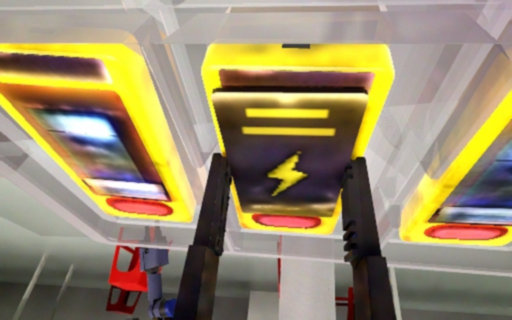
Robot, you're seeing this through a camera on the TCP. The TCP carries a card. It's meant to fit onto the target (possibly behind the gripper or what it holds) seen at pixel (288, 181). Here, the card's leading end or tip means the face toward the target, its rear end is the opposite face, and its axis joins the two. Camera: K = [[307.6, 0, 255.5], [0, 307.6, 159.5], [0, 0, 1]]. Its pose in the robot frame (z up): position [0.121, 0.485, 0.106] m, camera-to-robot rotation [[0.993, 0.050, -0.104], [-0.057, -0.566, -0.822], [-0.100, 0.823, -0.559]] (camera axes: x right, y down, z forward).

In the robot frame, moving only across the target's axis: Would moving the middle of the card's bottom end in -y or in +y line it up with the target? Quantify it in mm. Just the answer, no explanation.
14.1 mm -y
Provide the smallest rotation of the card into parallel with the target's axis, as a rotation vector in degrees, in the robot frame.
[0, -1, 0]
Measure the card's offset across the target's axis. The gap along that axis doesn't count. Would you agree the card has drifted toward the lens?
Yes
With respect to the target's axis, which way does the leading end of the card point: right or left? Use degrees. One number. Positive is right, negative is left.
-0.6
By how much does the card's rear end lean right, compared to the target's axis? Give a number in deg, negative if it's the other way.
0.6
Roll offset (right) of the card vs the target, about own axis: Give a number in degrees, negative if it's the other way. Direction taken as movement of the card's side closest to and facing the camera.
-1.1
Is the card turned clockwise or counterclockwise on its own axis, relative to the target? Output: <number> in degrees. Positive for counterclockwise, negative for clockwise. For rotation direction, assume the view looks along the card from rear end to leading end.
1.1
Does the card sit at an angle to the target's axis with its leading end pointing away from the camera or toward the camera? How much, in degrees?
0.2° toward
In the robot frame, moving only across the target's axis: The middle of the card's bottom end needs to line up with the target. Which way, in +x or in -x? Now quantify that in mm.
1.0 mm +x
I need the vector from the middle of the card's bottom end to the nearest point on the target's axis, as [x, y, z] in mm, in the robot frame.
[1.0, -14.1, 0.0]
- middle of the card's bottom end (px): (287, 167)
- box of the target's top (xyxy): [196, 65, 400, 236]
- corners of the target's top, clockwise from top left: (196, 65), (400, 69), (332, 236), (240, 230)
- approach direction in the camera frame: [0.10, -0.82, 0.56]
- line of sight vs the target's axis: 59.4°
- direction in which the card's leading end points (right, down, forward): [0.09, -0.83, 0.56]
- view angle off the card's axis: 57.1°
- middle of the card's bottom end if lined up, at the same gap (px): (288, 184)
